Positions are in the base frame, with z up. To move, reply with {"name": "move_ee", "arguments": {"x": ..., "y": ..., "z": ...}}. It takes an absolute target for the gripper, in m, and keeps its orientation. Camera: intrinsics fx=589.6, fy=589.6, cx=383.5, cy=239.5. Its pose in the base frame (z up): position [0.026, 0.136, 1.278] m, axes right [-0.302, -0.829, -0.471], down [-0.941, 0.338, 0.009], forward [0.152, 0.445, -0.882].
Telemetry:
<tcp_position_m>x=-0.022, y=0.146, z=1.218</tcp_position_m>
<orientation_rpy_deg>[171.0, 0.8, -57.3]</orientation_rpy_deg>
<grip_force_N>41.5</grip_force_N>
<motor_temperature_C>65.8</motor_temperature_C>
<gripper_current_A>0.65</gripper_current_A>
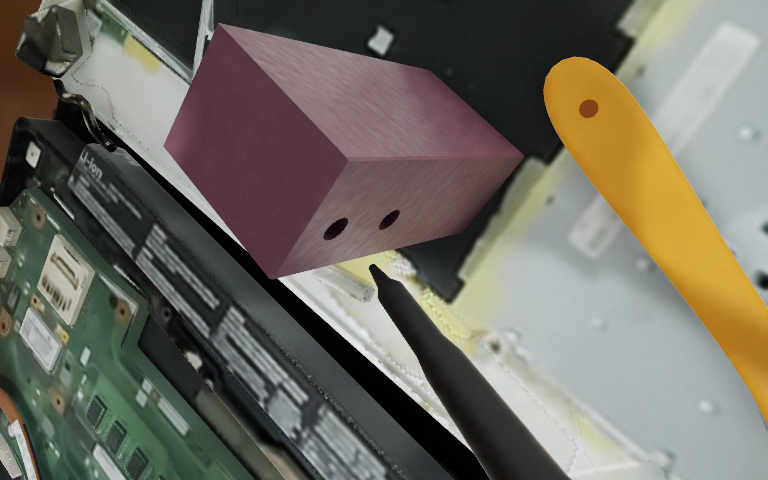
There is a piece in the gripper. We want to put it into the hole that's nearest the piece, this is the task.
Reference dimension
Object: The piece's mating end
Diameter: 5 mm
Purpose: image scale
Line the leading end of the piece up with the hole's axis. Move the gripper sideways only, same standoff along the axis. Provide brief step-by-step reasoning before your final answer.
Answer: Now at x=-0.022, y=0.146, z=1.218
Move by x=-0.001, y=0.001, z=-0.002
x: -0.022 - 0.001 = -0.023
y: 0.146 + 0.001 = 0.147
z: 1.218 - 0.002 = 1.216
Answer: {"name": "move_ee", "arguments": {"x": -0.023, "y": 0.147, "z": 1.216}}
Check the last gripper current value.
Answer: 0.65 A
